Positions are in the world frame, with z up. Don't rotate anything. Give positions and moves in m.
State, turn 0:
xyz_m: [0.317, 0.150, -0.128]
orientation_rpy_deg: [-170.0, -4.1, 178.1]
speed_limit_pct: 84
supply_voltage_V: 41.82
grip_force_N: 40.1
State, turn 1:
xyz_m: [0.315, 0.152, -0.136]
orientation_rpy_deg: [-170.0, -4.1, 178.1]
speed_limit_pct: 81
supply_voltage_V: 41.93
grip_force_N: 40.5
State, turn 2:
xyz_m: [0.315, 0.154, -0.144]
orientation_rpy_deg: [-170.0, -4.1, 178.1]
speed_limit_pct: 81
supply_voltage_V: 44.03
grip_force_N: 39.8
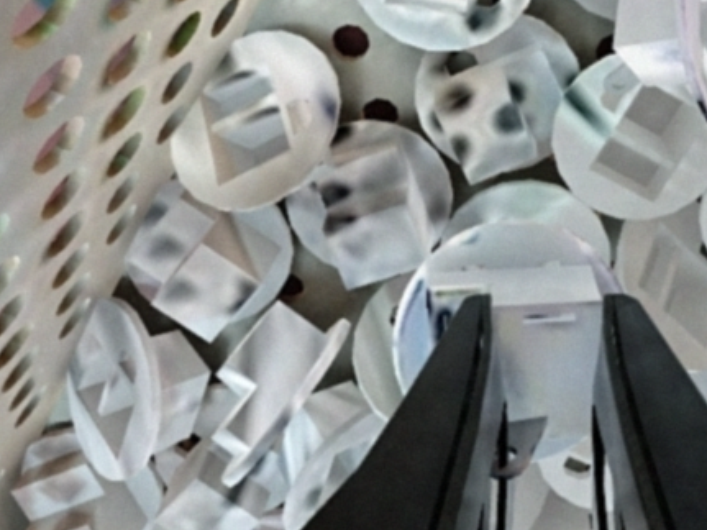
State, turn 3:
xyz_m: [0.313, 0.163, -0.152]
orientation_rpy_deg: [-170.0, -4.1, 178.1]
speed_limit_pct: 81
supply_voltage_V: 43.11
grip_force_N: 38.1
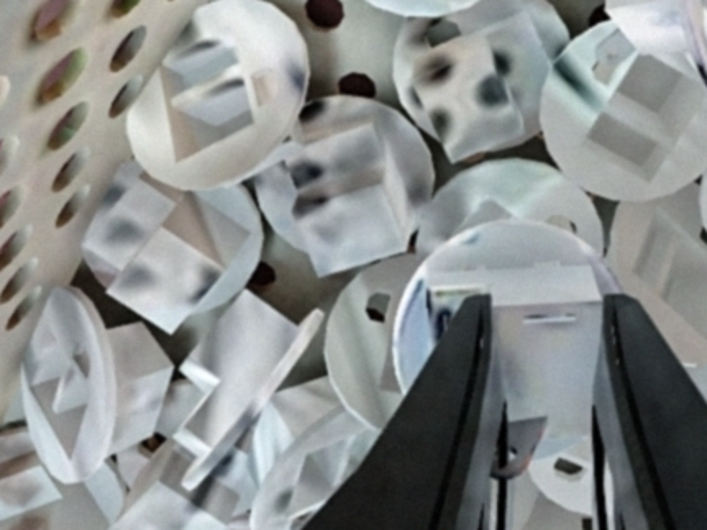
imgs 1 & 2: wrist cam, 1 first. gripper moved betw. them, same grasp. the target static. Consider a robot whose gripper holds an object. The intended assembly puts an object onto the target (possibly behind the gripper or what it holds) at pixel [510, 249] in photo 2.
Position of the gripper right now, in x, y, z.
[0.313, 0.163, -0.152]

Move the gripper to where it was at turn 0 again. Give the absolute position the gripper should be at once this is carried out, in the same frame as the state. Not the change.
[0.317, 0.150, -0.128]

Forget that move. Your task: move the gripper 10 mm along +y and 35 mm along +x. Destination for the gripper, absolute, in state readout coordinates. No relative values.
[0.348, 0.173, -0.152]
